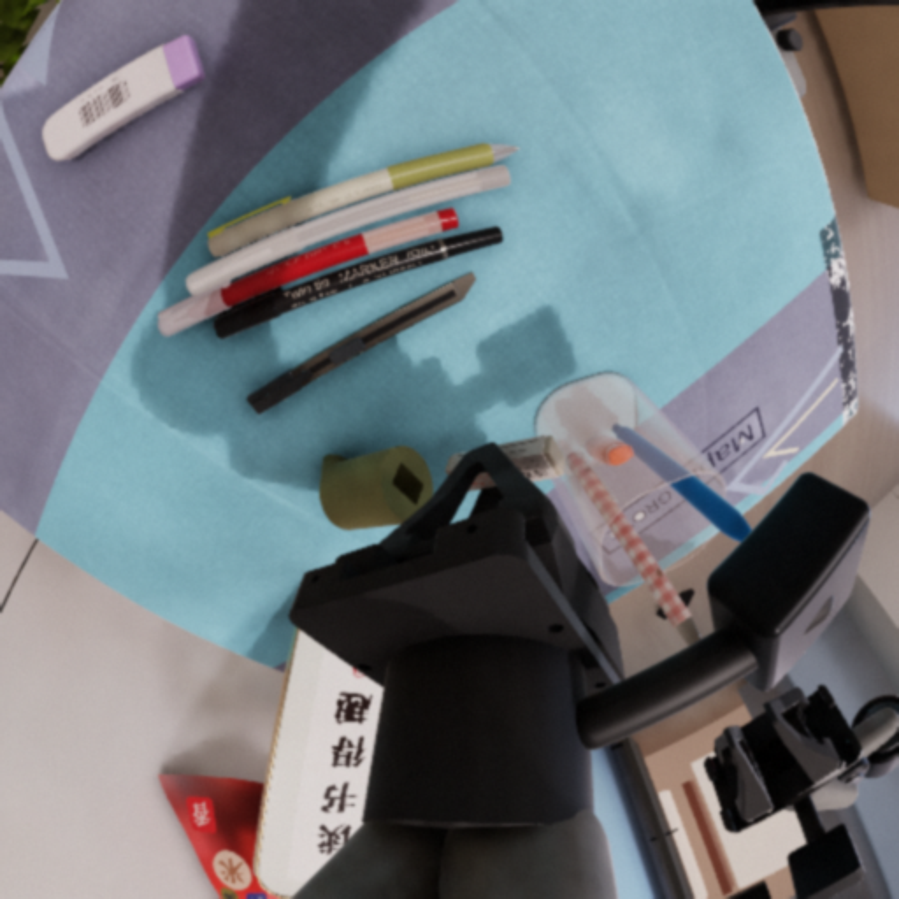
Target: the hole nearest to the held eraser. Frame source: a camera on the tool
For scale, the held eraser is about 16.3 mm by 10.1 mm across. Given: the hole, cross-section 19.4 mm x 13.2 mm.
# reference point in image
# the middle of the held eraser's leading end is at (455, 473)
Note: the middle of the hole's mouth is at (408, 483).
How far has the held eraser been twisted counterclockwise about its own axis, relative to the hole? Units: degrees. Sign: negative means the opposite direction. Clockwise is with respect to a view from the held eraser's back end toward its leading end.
0

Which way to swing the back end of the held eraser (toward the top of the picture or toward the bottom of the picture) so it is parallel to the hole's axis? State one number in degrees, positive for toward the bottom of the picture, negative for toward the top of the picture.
-1

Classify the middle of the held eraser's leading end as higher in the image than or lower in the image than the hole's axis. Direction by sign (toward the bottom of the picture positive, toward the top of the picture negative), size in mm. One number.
-0.4

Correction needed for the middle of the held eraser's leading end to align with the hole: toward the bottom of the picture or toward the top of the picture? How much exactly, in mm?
0.4 mm down

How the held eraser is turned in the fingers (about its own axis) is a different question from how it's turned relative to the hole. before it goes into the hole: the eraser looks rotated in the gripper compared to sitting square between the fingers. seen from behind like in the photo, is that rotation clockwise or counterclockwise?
counterclockwise

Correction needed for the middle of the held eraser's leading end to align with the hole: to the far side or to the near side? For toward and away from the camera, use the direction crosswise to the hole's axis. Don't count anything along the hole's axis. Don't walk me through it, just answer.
near side

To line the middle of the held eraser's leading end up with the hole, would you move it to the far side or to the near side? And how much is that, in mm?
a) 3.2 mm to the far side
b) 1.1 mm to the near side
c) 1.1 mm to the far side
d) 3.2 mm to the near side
d

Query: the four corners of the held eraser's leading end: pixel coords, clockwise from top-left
(449, 455), (466, 475), (462, 491), (443, 471)

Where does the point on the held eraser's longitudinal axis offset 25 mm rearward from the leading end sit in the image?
(502, 465)

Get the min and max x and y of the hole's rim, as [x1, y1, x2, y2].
[392, 461, 423, 505]

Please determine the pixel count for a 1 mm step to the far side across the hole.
1.3

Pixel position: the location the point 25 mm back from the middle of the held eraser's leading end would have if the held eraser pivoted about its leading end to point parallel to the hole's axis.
(502, 464)

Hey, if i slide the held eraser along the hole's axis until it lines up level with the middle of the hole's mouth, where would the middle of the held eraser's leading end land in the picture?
(412, 482)
